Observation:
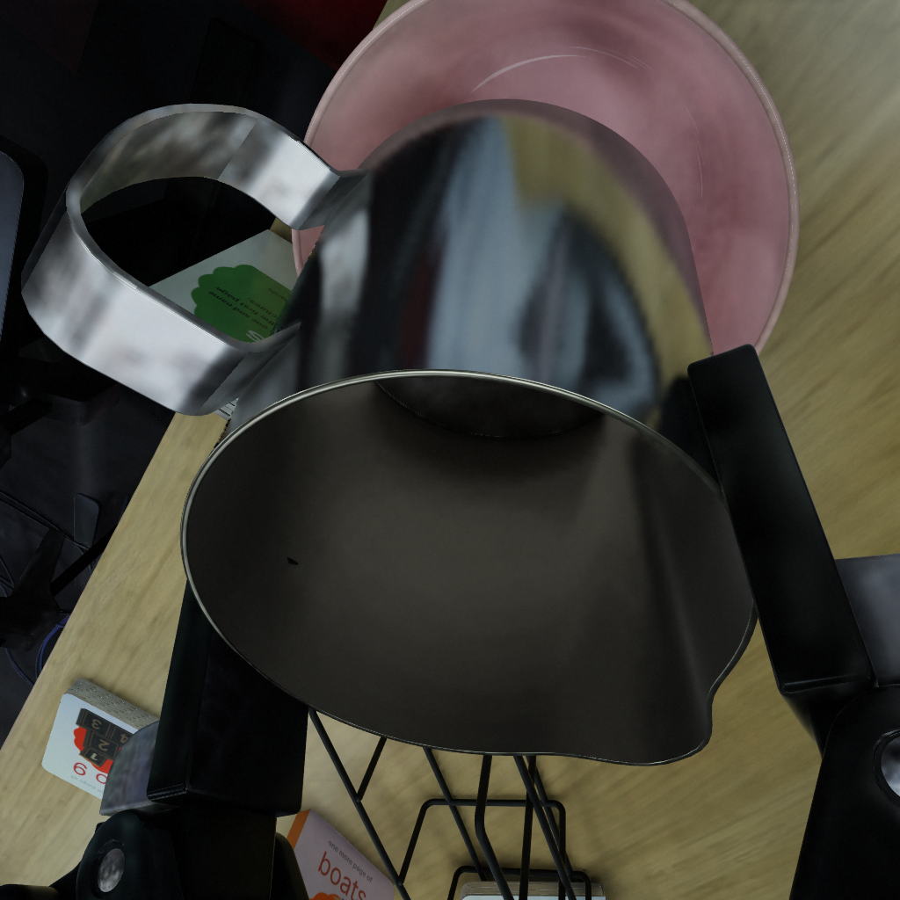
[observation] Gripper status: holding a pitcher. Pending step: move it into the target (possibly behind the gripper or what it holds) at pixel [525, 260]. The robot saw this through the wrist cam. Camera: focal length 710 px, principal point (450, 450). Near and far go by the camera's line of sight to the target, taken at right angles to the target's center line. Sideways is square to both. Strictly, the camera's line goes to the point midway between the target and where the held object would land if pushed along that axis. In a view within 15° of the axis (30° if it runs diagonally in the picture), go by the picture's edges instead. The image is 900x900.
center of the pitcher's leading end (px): (502, 295)
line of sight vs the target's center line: 16°
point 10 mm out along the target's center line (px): (519, 271)
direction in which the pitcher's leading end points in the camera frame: [0.12, -0.63, 0.77]
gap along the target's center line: 31.9 mm
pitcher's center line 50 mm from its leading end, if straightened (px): (450, 391)
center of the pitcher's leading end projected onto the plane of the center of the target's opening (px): (522, 258)

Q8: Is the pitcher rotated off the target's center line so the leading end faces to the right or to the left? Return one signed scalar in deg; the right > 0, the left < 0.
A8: -9

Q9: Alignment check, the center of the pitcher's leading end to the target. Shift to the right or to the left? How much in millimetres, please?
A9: right, 0.8 mm

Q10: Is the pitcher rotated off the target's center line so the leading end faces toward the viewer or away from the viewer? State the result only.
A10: toward
